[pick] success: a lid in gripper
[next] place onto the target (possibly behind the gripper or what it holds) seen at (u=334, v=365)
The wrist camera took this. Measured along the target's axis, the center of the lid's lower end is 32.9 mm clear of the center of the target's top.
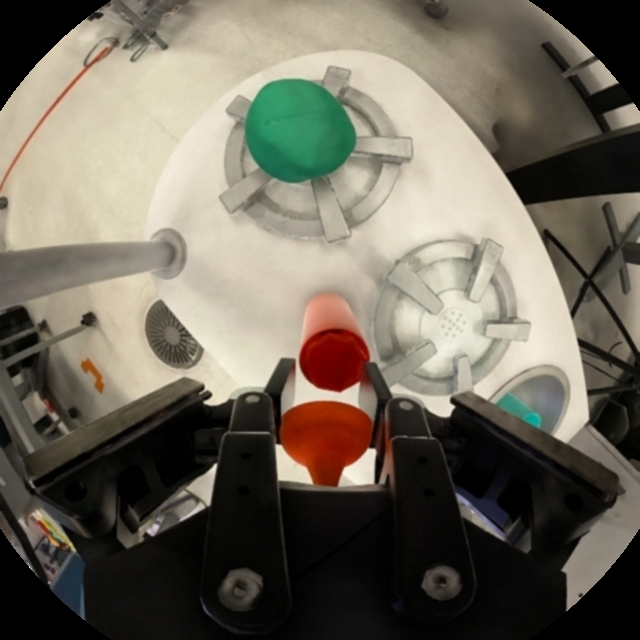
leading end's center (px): [325, 430]
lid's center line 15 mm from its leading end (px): [323, 465]
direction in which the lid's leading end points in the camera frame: [0.05, -0.49, 0.87]
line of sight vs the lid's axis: 53.3°
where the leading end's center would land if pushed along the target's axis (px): [328, 386]
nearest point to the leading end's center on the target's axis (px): [333, 406]
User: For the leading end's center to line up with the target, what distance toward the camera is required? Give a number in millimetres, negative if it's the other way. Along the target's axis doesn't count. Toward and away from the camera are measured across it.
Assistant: 11.6
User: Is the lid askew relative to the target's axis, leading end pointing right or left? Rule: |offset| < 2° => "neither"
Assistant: neither
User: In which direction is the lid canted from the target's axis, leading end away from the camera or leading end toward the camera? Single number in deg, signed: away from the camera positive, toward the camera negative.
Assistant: -13.0
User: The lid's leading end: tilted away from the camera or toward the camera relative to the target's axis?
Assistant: toward
